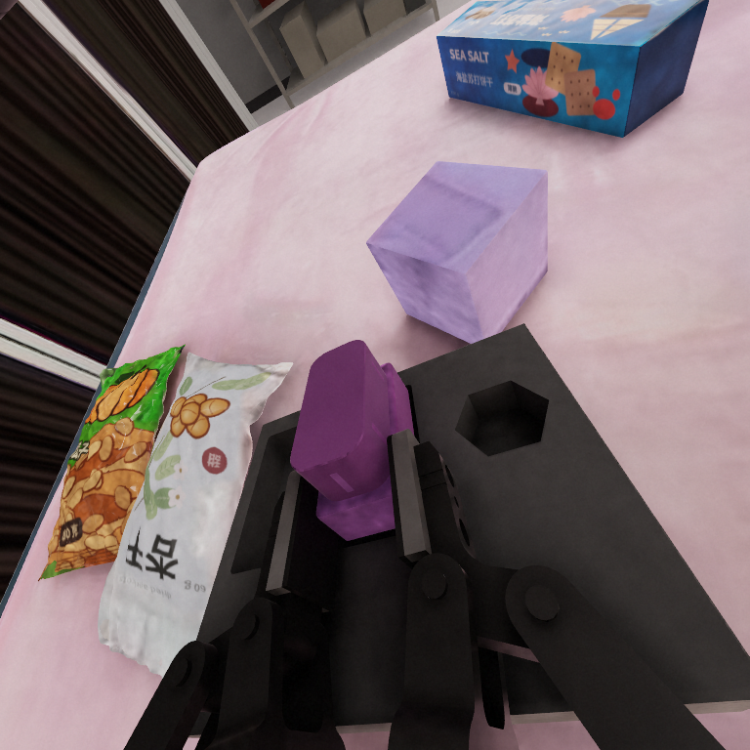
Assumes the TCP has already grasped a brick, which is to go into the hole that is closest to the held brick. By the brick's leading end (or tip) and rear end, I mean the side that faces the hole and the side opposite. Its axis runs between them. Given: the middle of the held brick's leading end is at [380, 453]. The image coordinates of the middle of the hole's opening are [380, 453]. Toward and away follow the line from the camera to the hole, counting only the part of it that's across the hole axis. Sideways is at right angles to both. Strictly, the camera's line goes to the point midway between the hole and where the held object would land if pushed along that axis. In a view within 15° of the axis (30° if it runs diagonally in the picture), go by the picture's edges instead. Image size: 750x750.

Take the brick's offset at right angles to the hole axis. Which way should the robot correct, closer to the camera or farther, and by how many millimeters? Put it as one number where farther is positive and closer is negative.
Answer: +2 mm
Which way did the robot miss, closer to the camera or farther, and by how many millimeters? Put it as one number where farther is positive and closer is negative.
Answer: -2 mm
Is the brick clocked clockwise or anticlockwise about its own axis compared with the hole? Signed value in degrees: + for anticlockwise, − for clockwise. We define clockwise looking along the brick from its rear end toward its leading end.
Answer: 1
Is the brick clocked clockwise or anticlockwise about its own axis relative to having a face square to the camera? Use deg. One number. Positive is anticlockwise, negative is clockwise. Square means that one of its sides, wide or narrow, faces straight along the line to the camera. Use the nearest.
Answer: -29
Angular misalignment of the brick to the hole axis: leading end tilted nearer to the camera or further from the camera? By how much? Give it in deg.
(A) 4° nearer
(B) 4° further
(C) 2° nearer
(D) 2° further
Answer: C
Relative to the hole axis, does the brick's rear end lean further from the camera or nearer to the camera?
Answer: Further
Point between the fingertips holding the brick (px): [361, 481]
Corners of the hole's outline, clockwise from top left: [347, 407], [411, 383], [432, 526], [338, 549]
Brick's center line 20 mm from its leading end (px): [356, 423]
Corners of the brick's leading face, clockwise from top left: [351, 410], [407, 388], [426, 520], [344, 542]
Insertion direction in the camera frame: [0.45, 0.67, 0.59]
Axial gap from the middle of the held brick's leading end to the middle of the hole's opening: 0.2 cm
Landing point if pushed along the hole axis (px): [382, 455]
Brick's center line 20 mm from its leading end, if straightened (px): [356, 424]
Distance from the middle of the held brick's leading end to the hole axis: 0.2 cm
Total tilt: 2°
